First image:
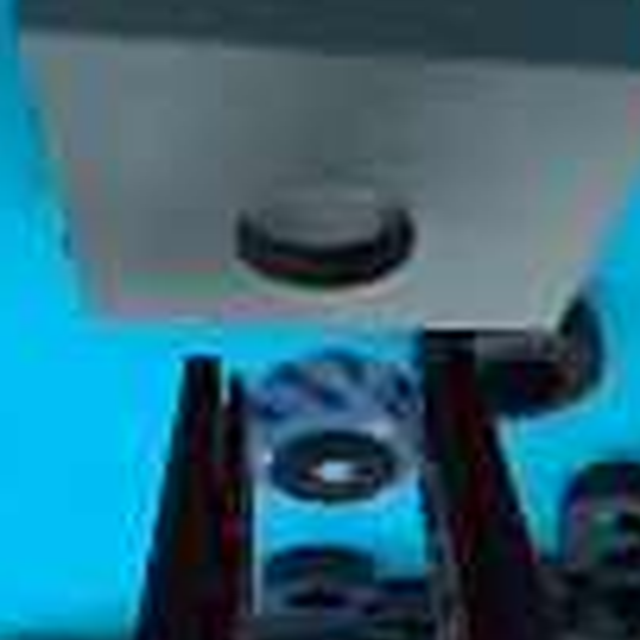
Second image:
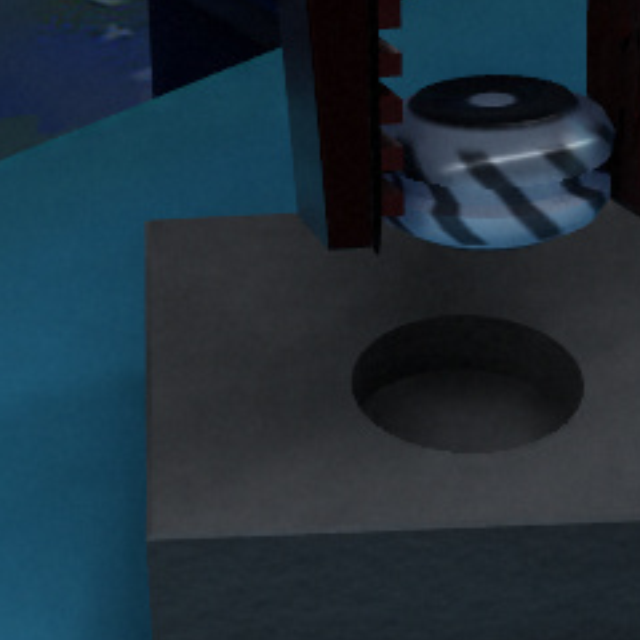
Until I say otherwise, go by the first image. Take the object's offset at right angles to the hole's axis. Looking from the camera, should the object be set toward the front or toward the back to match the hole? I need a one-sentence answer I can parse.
It should be set toward the front.
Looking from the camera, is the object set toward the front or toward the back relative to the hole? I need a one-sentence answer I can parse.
It is set toward the back.
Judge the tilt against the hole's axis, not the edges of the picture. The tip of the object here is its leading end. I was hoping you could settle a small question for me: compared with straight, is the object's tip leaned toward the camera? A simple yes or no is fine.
No
